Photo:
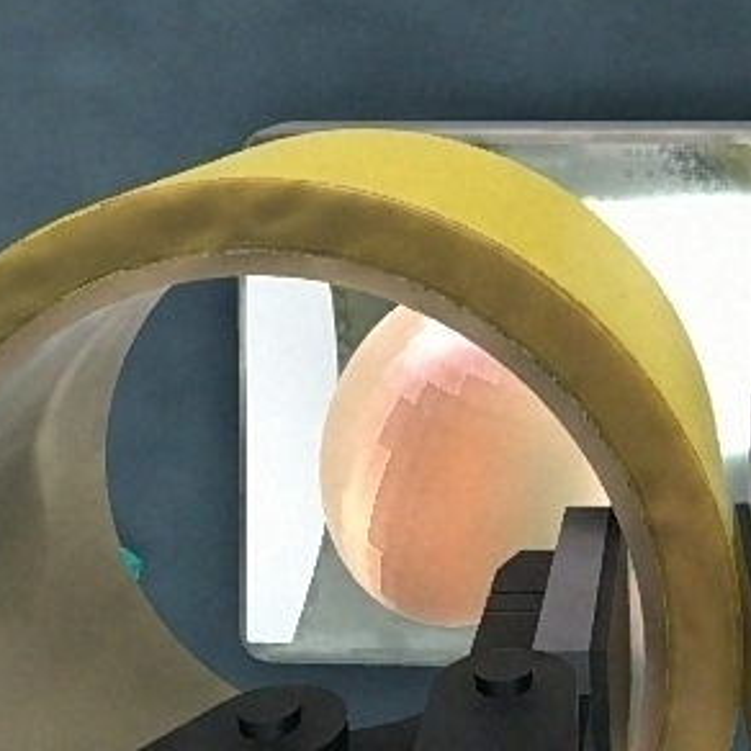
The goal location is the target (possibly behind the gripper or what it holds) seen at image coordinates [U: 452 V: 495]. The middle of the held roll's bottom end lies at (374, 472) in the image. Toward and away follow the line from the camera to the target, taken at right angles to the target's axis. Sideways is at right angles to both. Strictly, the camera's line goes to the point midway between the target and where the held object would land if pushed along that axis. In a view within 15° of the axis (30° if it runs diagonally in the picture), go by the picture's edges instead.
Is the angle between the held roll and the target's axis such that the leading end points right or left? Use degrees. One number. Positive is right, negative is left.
0
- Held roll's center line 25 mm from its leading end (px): (331, 542)
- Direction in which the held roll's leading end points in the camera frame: [0.06, -0.10, 0.99]
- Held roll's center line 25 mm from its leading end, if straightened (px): (333, 540)
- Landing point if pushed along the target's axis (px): (379, 463)
